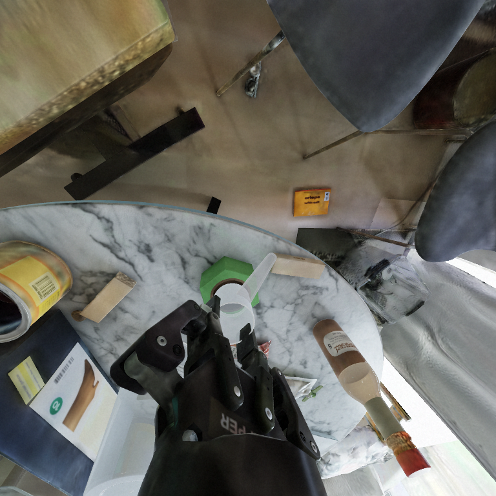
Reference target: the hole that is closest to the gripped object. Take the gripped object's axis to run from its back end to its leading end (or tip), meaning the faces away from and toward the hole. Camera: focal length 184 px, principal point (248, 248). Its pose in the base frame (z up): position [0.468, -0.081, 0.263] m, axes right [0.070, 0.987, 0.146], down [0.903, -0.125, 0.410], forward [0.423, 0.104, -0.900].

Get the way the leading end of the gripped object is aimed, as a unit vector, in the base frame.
[0.20, 0.04, -0.98]
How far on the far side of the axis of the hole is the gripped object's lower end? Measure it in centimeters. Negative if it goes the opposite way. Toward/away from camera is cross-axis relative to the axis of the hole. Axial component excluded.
-0.03
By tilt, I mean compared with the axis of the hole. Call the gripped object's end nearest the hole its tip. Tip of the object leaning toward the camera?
No
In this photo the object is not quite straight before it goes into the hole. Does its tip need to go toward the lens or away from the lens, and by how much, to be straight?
Toward the lens, 11°
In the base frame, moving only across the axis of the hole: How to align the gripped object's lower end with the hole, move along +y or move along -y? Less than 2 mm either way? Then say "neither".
neither
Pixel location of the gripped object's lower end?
(231, 299)
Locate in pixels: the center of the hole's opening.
(230, 295)
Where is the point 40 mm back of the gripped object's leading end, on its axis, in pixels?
(231, 319)
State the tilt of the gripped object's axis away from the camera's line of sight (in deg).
29°
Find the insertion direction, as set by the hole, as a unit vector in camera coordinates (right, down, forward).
[-0.15, -0.41, 0.90]
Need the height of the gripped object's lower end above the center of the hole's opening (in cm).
0.76 cm
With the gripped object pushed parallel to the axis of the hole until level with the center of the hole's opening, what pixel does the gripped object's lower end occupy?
(231, 295)
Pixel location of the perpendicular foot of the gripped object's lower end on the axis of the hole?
(231, 299)
